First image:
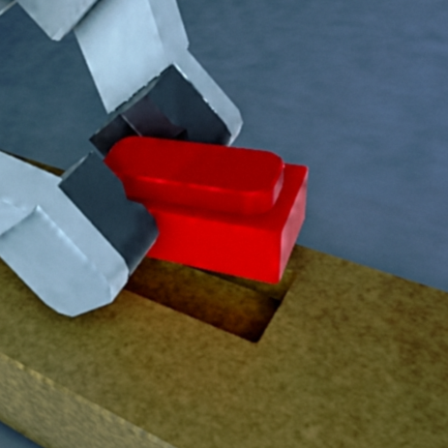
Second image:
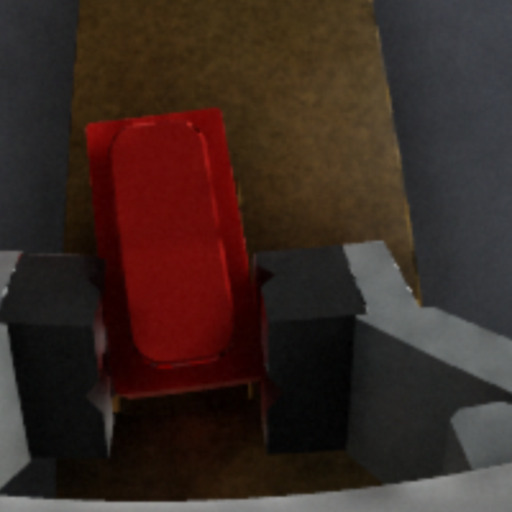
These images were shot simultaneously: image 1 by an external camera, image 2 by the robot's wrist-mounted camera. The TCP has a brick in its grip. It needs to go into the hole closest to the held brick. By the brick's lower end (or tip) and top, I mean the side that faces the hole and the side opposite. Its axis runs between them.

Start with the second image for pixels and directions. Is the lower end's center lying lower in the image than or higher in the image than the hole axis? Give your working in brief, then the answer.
Lower end at (174, 263), hole at (178, 291)
Gap along the axis ≈ 10.9 mm
Pushed straight in, it lands at (179, 285)
Its miss has a component of 6.3 px up in the image
Scale that way ≈ 7.12 px/mm
Offset = 6.3 / 7.12 = 0.9 mm
Final answer: higher
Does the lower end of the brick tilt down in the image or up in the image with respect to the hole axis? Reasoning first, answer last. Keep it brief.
Lower end at (174, 263)
10 mm back along its center line: (170, 245)
If it were straight, that would be at (169, 239)
The difference has a component of 6.4 px down in the image
At about 8.61 px/mm, that's 6.4 / 8.61 = 0.7 mm
Its top leans asin(0.7 / 10) = 4° that way, so its lower end points up in the image
Final answer: up
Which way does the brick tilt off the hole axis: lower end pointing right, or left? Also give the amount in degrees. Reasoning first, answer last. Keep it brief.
Lower end at (174, 263)
10 mm back along its center line: (170, 245)
If it were straight, that would be at (169, 239)
The difference has a component of 1.5 px right
At about 9.28 px/mm, that's 1.5 / 9.28 = 0.2 mm
Its top leans asin(0.2 / 10) = 1° that way, so its lower end points left
Final answer: 1° left
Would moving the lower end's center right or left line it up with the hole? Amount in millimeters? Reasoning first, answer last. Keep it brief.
Lower end at (174, 263), hole at (178, 291)
Gap along the axis ≈ 10.9 mm
Pushed straight in, it lands at (179, 285)
Its miss has a component of 0.6 px right
Scale that way ≈ 7.64 px/mm
Offset = 0.6 / 7.64 = 0.1 mm
Final answer: 0.1 mm left
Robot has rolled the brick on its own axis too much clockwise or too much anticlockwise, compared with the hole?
anticlockwise
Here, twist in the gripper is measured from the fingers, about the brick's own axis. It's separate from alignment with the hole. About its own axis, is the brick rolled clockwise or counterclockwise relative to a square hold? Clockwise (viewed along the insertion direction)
counterclockwise
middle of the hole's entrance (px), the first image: (185, 272)
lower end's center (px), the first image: (191, 230)
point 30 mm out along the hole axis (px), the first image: (190, 133)
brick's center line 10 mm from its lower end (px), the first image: (188, 183)
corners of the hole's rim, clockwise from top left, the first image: (129, 215), (298, 273), (256, 344), (81, 271)
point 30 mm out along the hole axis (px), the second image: (162, 220)
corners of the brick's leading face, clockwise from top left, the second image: (95, 151), (220, 135), (264, 380), (123, 399)
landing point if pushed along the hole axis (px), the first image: (190, 274)
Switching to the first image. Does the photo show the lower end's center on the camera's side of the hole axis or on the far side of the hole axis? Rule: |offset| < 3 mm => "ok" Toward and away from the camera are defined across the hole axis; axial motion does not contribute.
ok
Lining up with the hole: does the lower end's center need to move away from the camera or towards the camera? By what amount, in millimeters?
0.5 mm away
